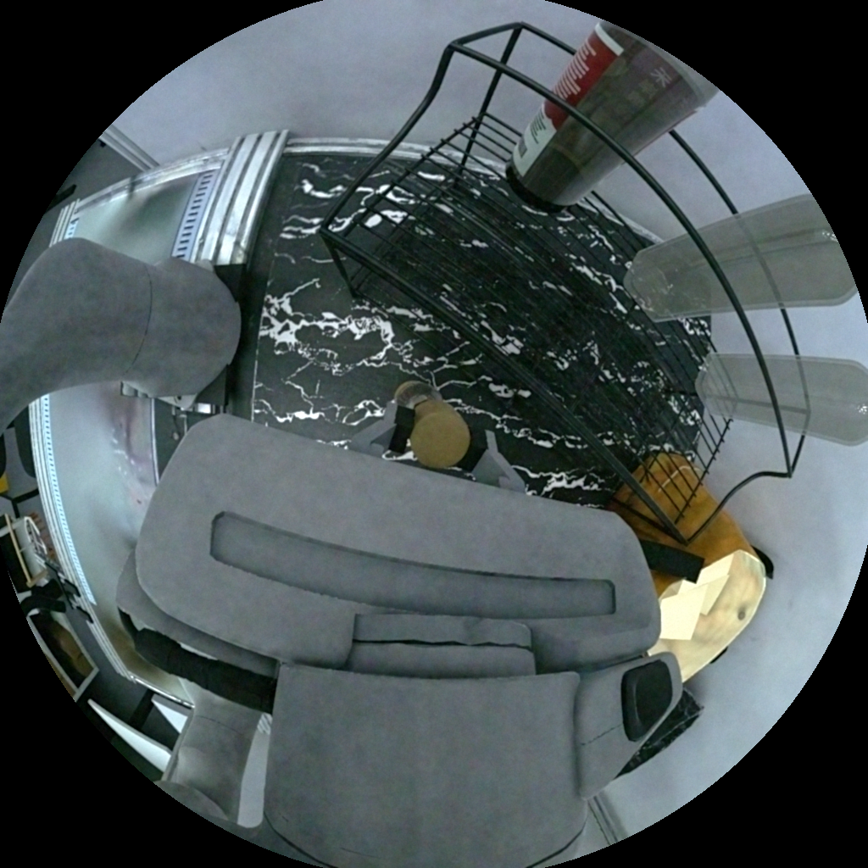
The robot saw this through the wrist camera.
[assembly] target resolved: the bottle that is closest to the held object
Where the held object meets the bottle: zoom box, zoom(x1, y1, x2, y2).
zoom(400, 360, 500, 460)
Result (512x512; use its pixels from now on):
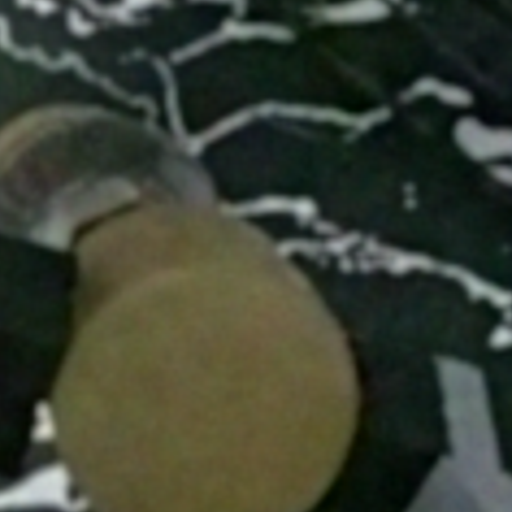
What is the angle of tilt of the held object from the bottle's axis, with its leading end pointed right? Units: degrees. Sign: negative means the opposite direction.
0
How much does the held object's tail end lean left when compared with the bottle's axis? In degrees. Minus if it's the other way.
0
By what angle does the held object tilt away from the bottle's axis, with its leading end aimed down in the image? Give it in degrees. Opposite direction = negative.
-7
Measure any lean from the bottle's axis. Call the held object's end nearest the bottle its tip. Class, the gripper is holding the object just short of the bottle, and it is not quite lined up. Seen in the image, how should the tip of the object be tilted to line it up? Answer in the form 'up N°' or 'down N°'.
down 7°
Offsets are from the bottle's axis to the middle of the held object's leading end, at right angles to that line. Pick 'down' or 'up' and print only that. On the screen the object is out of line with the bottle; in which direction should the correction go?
up
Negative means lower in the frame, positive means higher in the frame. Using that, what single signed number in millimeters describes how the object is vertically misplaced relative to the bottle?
-2.3 mm
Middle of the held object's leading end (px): [173, 335]
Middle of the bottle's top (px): [133, 284]
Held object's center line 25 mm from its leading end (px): [207, 409]
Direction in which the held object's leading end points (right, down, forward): [-0.13, -0.30, 0.95]
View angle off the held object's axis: 18°
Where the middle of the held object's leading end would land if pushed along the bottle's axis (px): [147, 302]
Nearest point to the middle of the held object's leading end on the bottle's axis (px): [157, 315]
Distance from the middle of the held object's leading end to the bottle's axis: 0.0028 m
